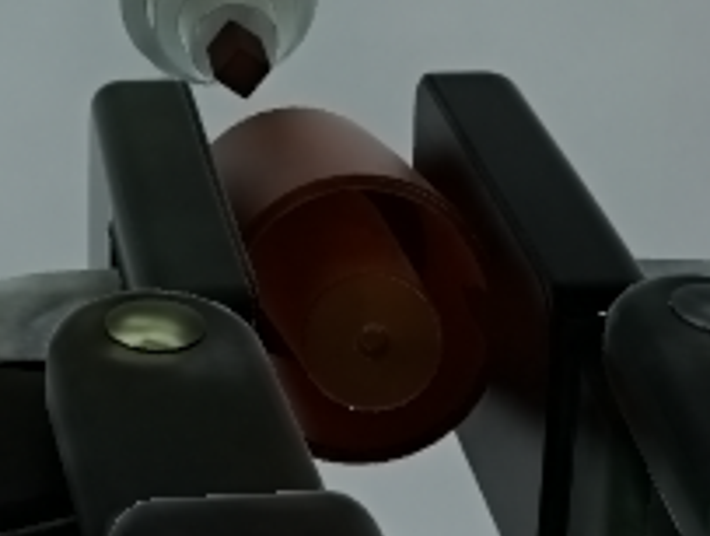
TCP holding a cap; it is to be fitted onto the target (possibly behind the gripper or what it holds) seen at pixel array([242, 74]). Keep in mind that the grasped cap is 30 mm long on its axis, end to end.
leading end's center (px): (295, 221)
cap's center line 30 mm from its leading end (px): (372, 341)
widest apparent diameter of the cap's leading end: 234 px
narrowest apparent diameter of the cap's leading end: 229 px
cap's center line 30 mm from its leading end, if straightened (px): (364, 440)
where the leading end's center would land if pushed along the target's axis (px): (276, 160)

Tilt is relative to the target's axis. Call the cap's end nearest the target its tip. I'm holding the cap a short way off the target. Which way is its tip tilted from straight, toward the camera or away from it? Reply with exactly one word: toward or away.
away

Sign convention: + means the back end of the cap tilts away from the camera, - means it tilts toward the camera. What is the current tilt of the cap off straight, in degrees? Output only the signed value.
-12

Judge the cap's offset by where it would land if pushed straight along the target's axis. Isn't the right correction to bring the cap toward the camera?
Yes

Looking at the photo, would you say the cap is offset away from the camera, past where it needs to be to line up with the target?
Yes
